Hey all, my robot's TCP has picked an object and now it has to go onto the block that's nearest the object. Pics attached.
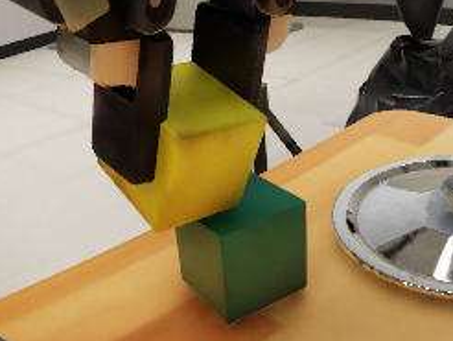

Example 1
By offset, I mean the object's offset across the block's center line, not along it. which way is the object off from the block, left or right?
left

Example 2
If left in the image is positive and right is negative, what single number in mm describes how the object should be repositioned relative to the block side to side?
-19.2 mm

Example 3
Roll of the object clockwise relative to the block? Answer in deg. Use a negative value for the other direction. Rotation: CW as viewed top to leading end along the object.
-8

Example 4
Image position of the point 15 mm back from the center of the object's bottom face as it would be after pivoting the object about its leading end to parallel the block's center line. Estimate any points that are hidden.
[159, 133]

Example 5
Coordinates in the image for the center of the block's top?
[236, 199]

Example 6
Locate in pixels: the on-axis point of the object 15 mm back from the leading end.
[178, 140]

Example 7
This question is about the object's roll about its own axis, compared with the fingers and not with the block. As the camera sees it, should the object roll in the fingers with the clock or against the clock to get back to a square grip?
against the clock

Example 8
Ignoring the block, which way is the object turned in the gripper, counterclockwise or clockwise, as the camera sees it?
It's turned clockwise in the gripper.

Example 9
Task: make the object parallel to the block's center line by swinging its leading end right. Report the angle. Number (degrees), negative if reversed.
19

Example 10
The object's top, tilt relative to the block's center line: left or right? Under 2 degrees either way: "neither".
Right

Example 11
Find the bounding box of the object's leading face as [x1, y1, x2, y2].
[95, 142, 239, 235]

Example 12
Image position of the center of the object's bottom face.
[167, 184]

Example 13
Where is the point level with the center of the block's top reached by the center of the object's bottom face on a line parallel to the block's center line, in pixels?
[171, 212]

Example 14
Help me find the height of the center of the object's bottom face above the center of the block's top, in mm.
8.9

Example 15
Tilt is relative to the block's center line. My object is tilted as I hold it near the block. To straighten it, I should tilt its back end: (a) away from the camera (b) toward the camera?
a
